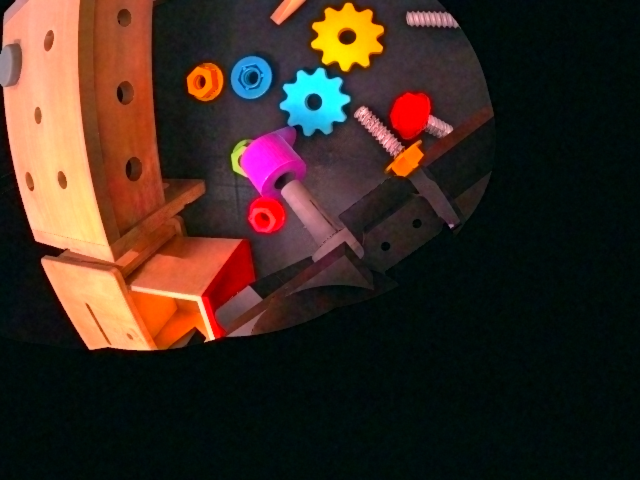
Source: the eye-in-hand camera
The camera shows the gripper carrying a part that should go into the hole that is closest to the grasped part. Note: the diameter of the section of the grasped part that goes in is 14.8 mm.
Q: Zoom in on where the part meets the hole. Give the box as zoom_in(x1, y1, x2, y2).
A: zoom_in(240, 140, 350, 250)
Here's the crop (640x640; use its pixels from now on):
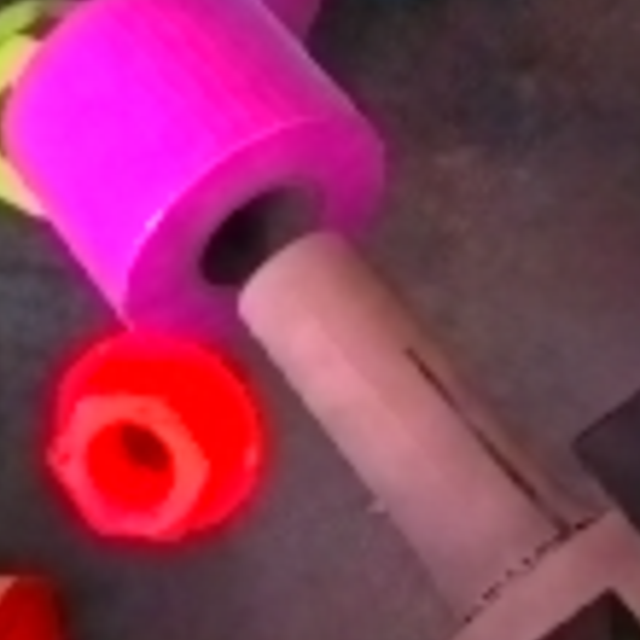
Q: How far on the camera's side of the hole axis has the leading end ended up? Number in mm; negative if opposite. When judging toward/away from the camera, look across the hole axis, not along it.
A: 1.9
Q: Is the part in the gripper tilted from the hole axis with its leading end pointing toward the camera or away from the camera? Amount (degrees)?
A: Toward, 5 degrees
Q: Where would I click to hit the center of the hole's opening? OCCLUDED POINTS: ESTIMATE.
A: [258, 236]
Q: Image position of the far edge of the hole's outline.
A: [278, 262]
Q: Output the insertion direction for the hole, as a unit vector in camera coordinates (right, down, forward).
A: [-0.59, -0.76, 0.29]
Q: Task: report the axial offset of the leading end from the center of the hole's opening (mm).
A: 7.2 mm
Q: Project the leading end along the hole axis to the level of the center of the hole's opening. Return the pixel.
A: [253, 229]
